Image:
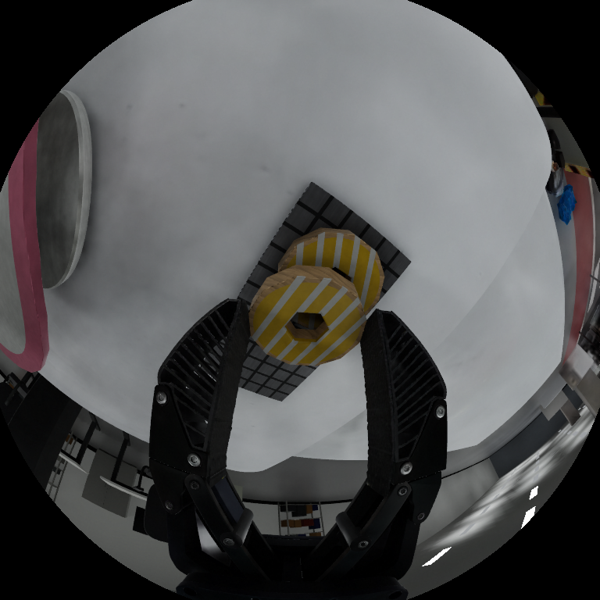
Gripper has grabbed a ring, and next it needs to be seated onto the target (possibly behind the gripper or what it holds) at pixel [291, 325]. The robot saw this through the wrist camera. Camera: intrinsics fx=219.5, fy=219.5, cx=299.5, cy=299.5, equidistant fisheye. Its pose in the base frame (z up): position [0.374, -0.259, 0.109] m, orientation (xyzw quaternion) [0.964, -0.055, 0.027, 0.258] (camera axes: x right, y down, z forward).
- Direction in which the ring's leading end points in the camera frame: [0.03, -0.57, 0.82]
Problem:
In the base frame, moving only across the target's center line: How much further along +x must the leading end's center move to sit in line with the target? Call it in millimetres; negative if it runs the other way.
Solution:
-8.7
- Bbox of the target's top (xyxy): [198, 180, 412, 402]
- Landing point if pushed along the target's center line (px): (304, 300)
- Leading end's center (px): (307, 314)
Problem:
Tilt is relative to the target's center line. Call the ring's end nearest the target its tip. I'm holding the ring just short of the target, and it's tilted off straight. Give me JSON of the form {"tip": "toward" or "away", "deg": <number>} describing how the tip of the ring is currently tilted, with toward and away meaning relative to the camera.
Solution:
{"tip": "toward", "deg": 4}
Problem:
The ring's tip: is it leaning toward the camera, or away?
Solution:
toward
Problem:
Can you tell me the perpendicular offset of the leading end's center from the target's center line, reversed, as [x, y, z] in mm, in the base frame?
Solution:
[-8.7, -16.2, 0.0]
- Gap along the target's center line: 14.7 mm
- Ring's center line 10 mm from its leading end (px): (307, 328)
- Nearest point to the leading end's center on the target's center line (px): (293, 341)
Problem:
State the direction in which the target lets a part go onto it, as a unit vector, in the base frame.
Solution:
[0.00, 0.00, -1.00]
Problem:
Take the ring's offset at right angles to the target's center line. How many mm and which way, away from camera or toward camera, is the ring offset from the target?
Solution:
16.1 mm toward the camera.
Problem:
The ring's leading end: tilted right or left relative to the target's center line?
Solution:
Right
